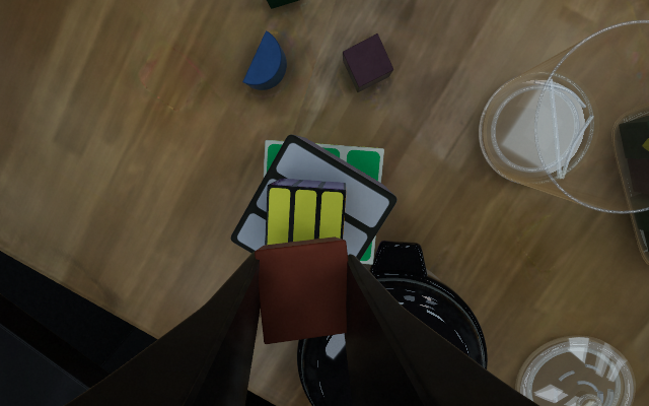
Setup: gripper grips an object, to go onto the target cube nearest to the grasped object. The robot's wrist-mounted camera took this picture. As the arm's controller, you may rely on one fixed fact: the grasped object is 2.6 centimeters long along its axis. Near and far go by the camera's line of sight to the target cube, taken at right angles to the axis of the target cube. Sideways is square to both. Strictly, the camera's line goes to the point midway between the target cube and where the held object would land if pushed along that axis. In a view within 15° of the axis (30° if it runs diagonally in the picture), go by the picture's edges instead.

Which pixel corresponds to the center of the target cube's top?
[304, 226]
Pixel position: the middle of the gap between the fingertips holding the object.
[299, 261]
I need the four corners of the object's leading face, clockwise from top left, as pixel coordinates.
[262, 245], [336, 236], [344, 310], [270, 320]
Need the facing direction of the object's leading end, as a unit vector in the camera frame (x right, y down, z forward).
[-0.08, 0.06, 1.00]
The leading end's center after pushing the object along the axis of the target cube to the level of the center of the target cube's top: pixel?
[306, 268]
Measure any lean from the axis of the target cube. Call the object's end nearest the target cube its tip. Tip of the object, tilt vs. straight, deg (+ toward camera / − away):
-14°
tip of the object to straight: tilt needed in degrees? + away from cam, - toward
-14°
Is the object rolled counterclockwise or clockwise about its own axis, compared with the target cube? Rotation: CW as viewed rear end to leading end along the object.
counterclockwise
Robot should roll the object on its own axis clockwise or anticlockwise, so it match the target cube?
clockwise
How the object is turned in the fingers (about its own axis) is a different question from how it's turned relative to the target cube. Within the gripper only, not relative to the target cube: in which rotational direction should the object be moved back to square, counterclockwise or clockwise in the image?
Clockwise
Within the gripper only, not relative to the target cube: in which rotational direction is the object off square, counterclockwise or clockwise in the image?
Counterclockwise
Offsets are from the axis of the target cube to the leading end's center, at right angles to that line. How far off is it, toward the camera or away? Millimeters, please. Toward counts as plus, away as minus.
-15 mm
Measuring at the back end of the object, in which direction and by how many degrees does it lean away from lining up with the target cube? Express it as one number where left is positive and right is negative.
-3°
